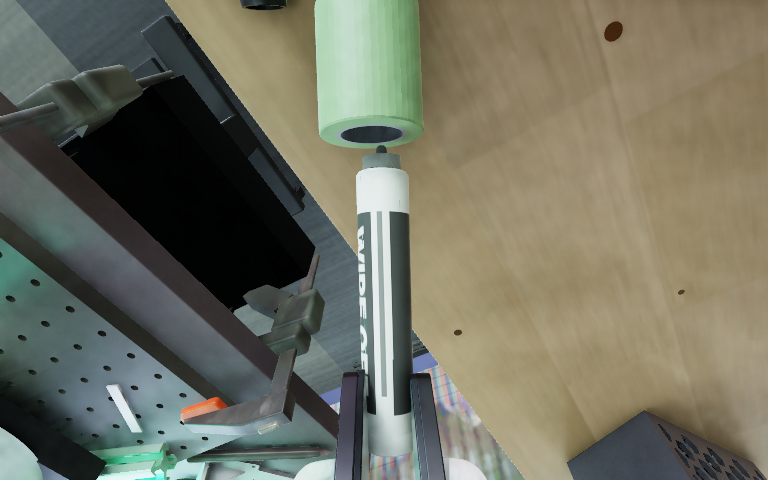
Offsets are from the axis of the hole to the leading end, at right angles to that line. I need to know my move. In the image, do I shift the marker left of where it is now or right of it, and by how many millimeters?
Left of it, 3.1 mm
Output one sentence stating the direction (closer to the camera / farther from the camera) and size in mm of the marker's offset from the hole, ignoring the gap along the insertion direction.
The marker is 4.0 mm farther from the camera.
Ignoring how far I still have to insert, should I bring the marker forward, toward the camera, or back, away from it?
I should bring it forward.
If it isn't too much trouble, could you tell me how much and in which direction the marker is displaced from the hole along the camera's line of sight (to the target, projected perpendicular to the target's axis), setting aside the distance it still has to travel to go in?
4.0 mm away from the camera
